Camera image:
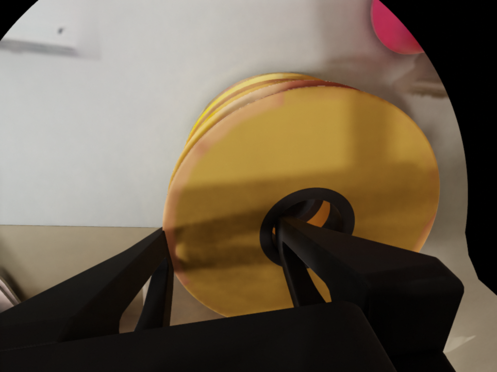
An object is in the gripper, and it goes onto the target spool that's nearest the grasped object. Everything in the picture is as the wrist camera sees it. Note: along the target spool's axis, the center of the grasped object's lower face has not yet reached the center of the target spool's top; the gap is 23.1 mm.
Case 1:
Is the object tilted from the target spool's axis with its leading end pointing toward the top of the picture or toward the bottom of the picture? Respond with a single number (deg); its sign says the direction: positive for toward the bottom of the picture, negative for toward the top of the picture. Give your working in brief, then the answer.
Leading end at [297, 212]
10 mm back along its center line: [304, 224]
If it were straight, that would be at [304, 222]
The difference has a component of 1.8 px toward the bottom of the picture
At about 1.98 px/mm, that's 1.8 / 1.98 = 0.9 mm
Its rear end leans asin(0.9 / 10) = 5° that way, so its leading end points toward the top of the picture
=> -5
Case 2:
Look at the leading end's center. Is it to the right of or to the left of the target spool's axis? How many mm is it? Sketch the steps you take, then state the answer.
Leading end at [297, 212], target spool at [288, 195]
Gap along the axis ≈ 23.1 mm
Pushed straight on, it lands at [285, 193]
Its miss has a component of 3.4 px to the left
Scale that way ≈ 1.77 px/mm
Offset = 3.4 / 1.77 = 1.9 mm
=> 1.9 mm left
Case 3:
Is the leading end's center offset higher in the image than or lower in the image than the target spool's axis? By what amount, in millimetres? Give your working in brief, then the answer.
Leading end at [297, 212], target spool at [288, 195]
Gap along the axis ≈ 23.1 mm
Pushed straight on, it lands at [285, 193]
Its miss has a component of 1.8 px toward the top of the picture
Scale that way ≈ 1.67 px/mm
Offset = 1.8 / 1.67 = 1.1 mm
=> 1.1 mm higher
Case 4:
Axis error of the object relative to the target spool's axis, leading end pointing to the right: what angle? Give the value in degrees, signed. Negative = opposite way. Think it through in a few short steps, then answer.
Leading end at [297, 212]
10 mm back along its center line: [304, 224]
If it were straight, that would be at [304, 222]
The difference has a component of 0.1 px to the right
At about 2.16 px/mm, that's 0.1 / 2.16 = 0.0 mm
Its rear end leans asin(0.0 / 10) = 0° that way
=> 0
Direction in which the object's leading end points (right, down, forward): [-0.15, -0.45, 0.88]
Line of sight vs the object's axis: 37°
